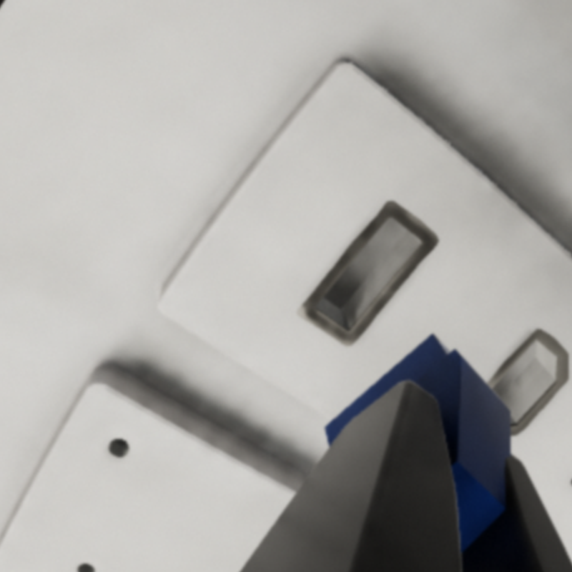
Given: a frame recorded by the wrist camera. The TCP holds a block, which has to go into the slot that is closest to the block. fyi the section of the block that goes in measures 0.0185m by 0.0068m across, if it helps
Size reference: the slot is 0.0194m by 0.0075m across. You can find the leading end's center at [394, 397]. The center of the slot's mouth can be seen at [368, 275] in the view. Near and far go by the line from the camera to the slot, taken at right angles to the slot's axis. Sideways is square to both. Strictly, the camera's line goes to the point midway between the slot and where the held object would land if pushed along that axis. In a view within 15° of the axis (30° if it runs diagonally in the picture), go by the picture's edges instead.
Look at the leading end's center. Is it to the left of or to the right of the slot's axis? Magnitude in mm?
left, 4 mm
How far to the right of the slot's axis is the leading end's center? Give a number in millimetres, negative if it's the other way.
-4
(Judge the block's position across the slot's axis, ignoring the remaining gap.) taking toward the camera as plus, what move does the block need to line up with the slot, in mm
+5 mm
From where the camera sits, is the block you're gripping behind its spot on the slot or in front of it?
Behind
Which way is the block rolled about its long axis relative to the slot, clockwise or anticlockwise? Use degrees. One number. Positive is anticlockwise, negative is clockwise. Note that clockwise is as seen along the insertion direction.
-10
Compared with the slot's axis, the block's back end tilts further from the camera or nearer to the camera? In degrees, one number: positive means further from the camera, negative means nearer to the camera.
-1
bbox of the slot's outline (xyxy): [313, 215, 424, 332]
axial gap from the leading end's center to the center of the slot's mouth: 30 mm
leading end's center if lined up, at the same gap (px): [408, 350]
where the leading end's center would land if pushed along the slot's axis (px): [358, 313]
